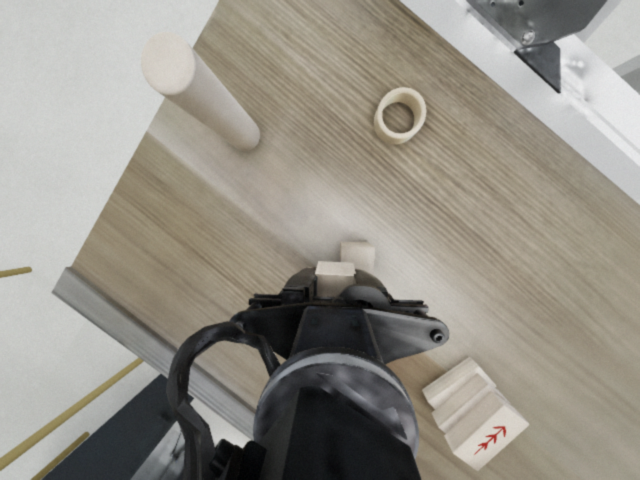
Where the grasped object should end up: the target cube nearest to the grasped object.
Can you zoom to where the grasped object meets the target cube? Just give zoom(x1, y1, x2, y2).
zoom(290, 240, 410, 360)
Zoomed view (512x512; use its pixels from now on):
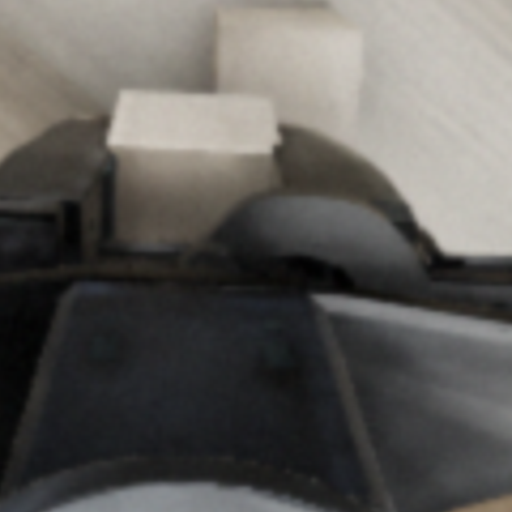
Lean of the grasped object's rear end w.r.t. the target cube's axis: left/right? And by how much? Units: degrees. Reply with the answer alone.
2 degrees left
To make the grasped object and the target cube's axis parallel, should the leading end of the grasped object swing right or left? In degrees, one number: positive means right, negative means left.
-2
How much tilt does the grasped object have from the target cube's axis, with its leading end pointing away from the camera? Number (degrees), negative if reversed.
-4
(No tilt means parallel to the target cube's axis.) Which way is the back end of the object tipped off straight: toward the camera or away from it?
The back end is tipped away from the camera.
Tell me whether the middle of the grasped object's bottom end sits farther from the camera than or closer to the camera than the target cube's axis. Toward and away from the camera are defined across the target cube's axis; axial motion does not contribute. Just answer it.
Farther
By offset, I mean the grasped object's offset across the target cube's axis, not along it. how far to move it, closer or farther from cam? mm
closer, 6.6 mm
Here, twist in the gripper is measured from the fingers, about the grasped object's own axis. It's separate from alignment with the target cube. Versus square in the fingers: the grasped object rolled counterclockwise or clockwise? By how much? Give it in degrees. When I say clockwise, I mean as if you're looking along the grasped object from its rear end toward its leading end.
1 degree clockwise
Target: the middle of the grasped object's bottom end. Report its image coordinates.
(191, 162)
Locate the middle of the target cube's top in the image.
(288, 97)
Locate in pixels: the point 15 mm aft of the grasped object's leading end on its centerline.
(191, 195)
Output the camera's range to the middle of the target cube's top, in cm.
17.1 cm
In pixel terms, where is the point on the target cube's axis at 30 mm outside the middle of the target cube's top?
(310, 140)
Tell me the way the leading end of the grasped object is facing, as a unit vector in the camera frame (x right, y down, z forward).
[0.08, -0.20, 0.98]
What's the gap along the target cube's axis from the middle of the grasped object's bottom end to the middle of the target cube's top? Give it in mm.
Can't tell exactly from this far: about 0 to 13 mm. A closer look would help.
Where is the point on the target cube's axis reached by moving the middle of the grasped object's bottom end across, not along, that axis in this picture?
(292, 106)
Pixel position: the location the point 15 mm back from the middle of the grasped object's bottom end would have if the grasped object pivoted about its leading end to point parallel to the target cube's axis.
(192, 189)
